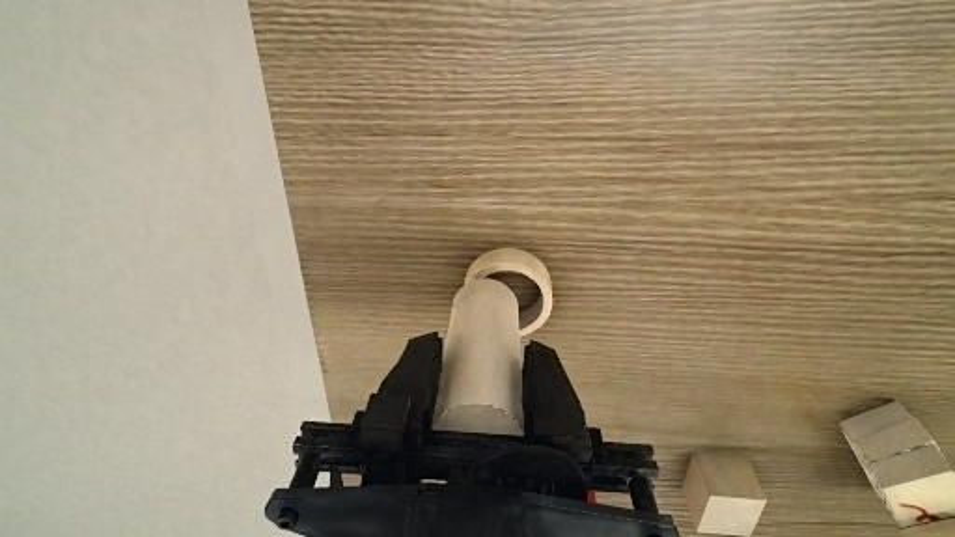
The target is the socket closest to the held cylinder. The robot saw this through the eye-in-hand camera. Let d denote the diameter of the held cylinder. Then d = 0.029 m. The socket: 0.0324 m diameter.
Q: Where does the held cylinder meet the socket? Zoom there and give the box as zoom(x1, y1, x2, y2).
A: zoom(320, 217, 640, 537)
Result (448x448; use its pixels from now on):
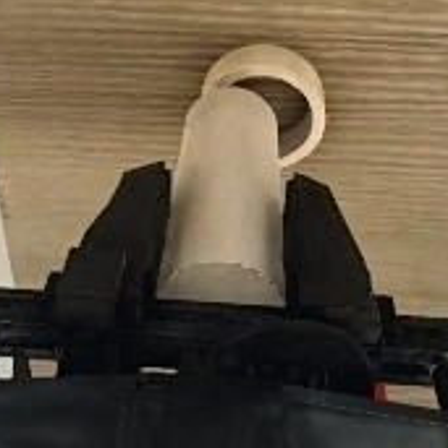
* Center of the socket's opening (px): (261, 120)
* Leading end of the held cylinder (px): (231, 128)
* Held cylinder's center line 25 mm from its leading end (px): (228, 166)
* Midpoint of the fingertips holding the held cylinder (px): (226, 203)
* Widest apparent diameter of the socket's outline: 102 px
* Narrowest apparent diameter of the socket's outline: 84 px
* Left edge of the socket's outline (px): (210, 117)
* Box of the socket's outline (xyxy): [211, 76, 313, 161]
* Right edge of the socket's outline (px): (313, 123)
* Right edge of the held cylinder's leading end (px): (276, 130)
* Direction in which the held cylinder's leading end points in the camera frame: [0.04, -0.38, 0.92]
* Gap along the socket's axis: 5.4 mm
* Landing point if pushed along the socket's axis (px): (231, 119)

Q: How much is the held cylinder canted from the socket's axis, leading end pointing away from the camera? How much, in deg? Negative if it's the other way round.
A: 7

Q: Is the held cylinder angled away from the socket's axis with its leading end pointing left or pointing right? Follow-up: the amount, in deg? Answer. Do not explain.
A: Left, 1°
